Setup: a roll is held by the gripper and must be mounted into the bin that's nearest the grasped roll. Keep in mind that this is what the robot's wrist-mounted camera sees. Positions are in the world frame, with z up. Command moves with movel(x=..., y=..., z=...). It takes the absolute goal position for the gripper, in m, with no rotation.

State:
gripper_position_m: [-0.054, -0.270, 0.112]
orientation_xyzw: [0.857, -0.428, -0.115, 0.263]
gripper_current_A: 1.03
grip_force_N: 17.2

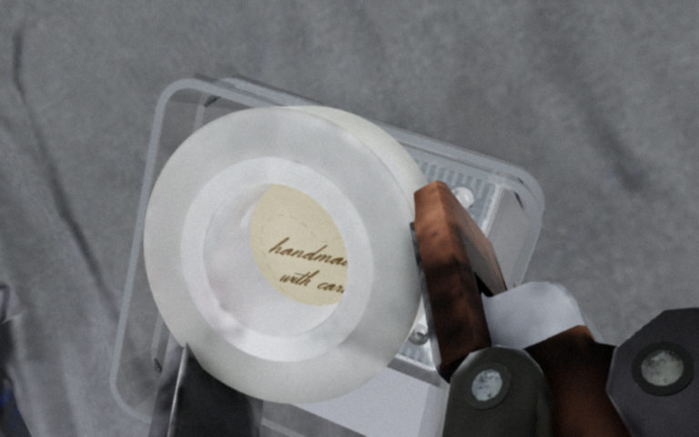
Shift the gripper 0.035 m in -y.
movel(x=-0.054, y=-0.305, z=0.112)
